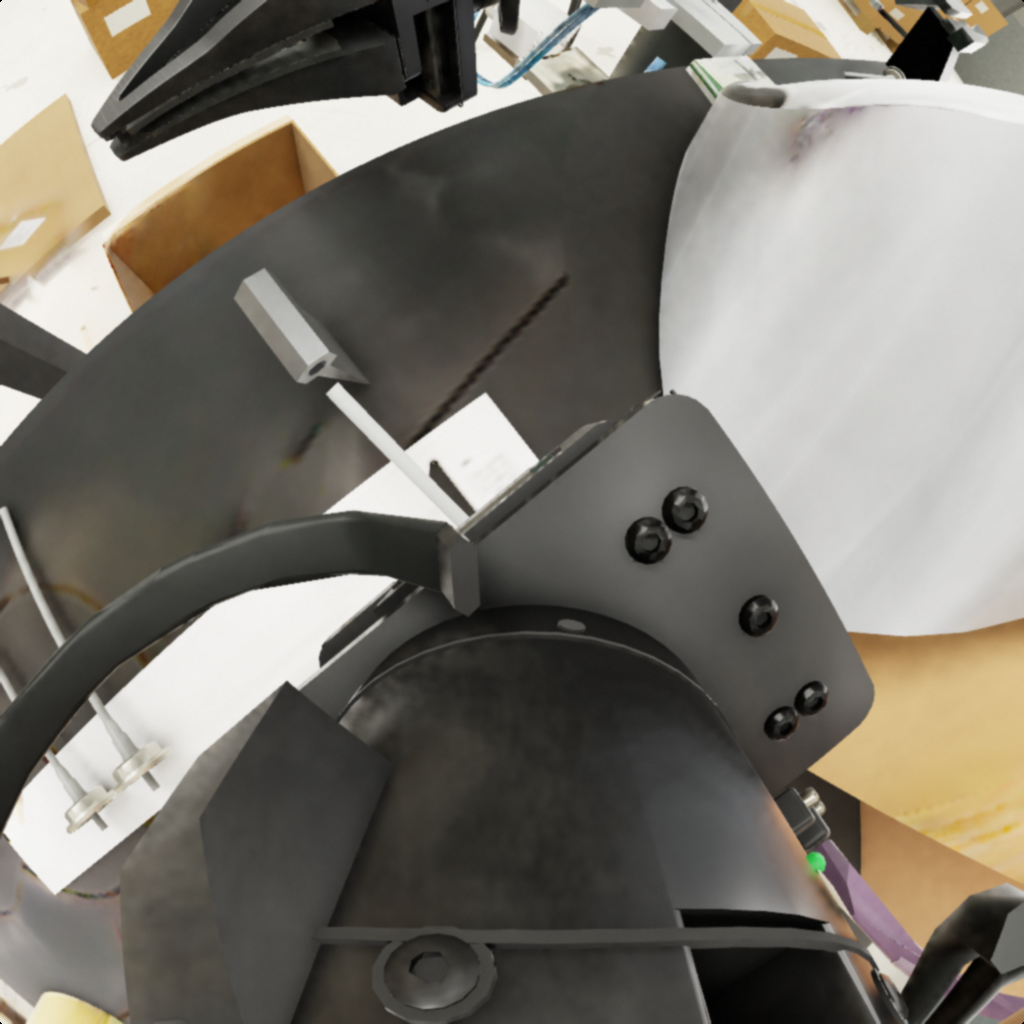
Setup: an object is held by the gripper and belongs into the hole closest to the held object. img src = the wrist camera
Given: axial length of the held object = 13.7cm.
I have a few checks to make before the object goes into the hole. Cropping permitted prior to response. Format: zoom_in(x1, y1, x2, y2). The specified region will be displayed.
zoom_in(280, 330, 420, 470)
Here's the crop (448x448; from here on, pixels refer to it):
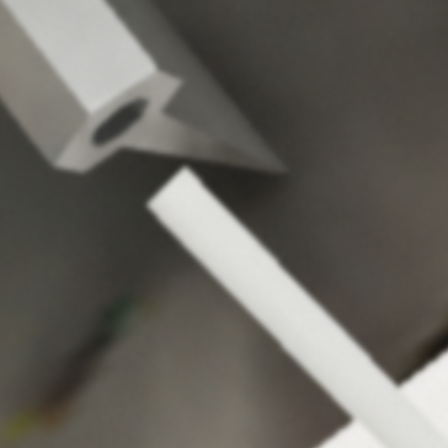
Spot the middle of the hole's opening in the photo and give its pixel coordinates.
(119, 122)
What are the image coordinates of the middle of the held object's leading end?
(165, 186)
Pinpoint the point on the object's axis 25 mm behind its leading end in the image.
(367, 393)
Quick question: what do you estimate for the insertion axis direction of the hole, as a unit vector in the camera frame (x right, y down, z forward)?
[-0.62, -0.77, -0.15]
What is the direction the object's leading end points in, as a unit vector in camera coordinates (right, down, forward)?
[-0.62, -0.66, -0.43]
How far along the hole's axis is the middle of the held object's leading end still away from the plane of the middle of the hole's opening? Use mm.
7 mm
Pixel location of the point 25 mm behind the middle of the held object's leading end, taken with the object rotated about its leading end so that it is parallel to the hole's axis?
(350, 415)
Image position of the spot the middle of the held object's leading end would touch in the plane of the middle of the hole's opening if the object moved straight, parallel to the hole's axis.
(116, 123)
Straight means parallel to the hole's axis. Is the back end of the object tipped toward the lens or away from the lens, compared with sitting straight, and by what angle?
Away from the lens, 16°
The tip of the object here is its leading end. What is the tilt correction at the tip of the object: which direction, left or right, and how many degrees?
Right, 5°
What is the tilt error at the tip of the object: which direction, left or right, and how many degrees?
Left, 5°
